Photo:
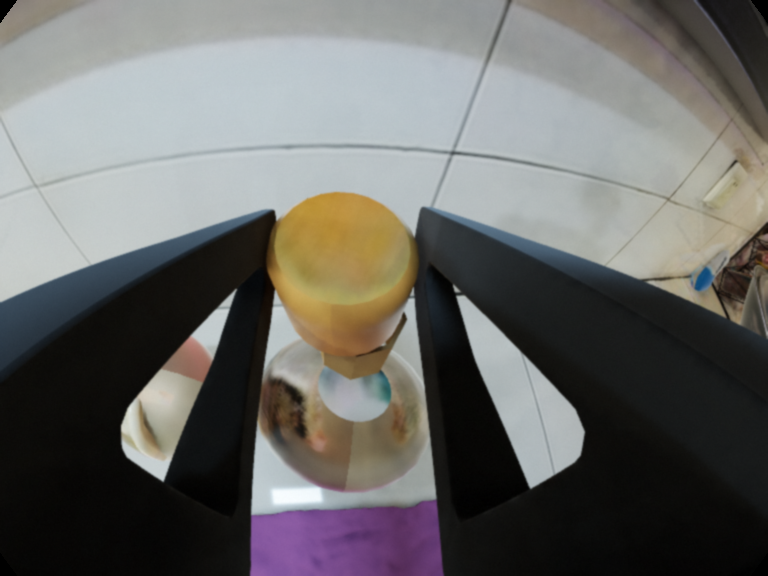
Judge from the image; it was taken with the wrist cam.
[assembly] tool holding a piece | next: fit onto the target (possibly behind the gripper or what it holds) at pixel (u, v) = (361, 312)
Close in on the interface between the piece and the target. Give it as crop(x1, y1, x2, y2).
crop(230, 170, 460, 400)
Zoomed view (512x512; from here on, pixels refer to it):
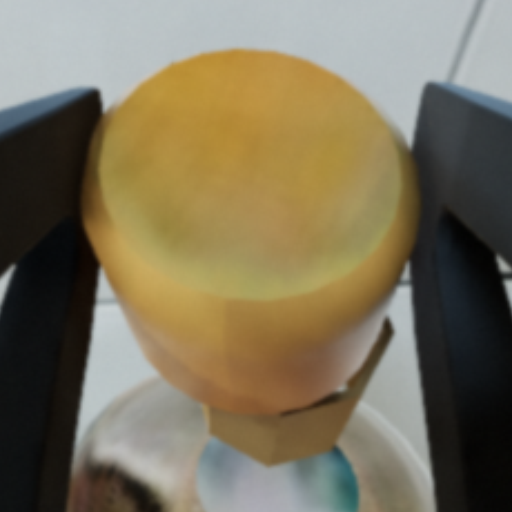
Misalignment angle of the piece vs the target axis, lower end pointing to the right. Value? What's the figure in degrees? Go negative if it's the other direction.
0.2
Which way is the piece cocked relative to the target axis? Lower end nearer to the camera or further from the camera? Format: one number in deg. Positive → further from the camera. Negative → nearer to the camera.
5.2
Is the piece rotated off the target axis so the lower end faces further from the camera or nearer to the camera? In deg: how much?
further, 5.2 degrees
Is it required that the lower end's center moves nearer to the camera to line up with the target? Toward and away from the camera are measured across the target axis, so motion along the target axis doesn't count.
no
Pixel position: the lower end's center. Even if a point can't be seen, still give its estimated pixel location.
(253, 287)
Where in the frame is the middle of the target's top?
(293, 318)
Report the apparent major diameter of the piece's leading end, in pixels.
261 px
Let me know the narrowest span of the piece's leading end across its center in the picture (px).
235 px
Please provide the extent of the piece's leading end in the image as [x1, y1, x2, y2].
[123, 177, 383, 414]
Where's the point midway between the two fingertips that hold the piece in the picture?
(256, 139)
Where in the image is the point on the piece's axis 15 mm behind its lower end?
(259, 231)
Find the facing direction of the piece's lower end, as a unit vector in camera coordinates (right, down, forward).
[-0.15, 0.44, 0.88]
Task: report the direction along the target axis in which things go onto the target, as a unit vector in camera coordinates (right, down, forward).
[-0.17, 0.52, 0.84]
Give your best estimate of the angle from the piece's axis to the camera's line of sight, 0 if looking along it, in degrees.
24.5 degrees
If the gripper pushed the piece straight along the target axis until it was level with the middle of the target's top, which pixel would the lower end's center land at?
(250, 314)
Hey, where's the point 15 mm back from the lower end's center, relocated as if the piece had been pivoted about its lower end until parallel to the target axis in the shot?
(262, 221)
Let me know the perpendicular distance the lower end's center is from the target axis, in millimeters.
6.0 mm
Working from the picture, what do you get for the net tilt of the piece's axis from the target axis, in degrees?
5.3 degrees
